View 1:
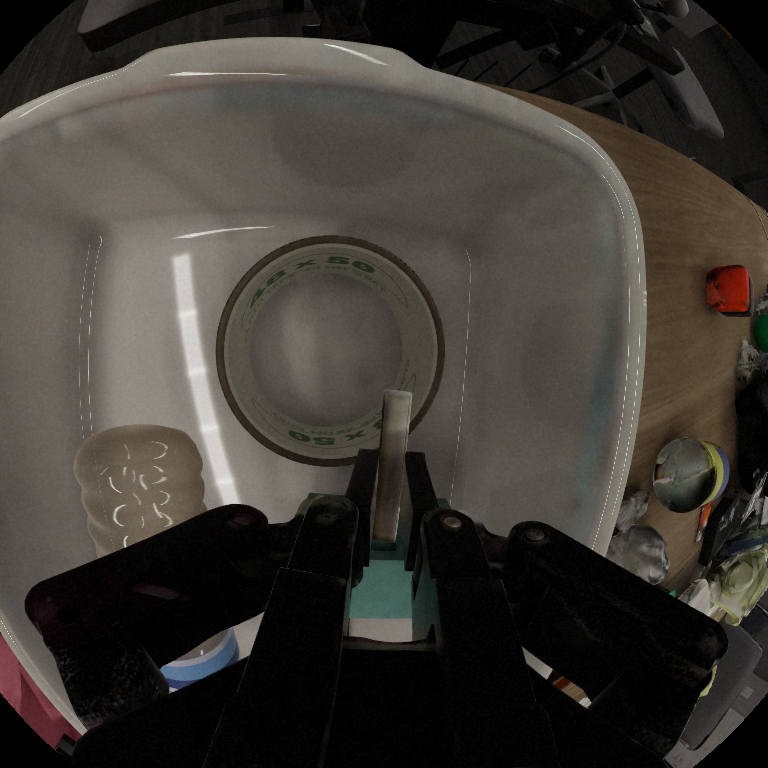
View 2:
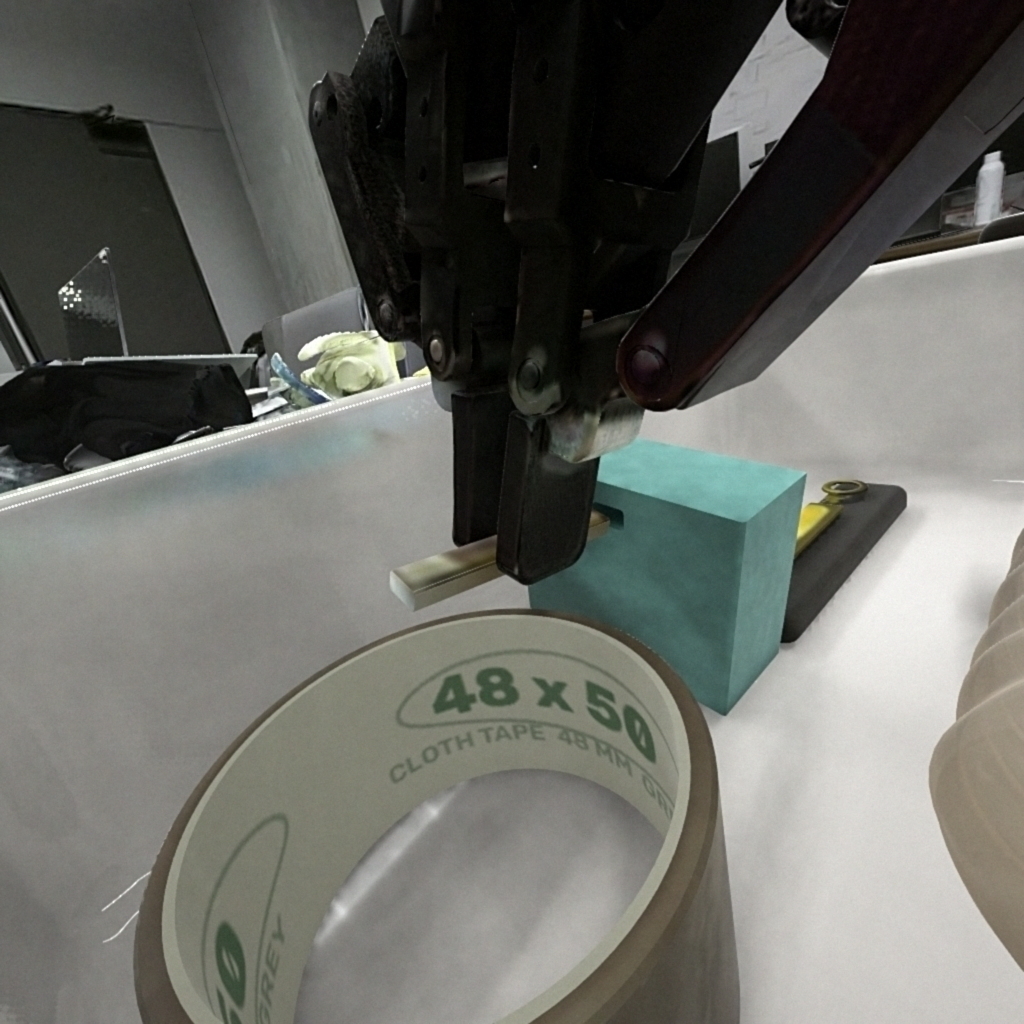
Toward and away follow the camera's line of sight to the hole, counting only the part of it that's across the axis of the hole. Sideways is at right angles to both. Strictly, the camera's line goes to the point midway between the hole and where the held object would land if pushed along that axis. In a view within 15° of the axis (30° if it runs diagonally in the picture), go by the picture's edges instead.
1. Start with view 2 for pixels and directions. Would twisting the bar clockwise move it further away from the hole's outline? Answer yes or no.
Yes
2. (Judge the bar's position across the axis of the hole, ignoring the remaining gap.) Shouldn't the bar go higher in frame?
No
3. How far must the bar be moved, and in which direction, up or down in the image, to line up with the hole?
1 mm down
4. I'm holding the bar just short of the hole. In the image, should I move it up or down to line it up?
down
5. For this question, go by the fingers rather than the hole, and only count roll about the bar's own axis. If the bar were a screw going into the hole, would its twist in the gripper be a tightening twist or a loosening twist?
It would be a tightening twist of 6 degrees.
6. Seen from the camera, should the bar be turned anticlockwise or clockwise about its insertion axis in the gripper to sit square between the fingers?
Anticlockwise
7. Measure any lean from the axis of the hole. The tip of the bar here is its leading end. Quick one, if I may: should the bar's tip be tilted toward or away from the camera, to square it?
Toward
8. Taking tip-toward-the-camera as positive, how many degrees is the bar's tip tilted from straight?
-7 degrees
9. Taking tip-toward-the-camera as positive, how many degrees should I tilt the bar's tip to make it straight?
7 degrees
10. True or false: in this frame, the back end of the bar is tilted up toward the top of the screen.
True
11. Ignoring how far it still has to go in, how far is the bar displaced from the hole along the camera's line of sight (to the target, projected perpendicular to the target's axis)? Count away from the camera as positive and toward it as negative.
-1 mm
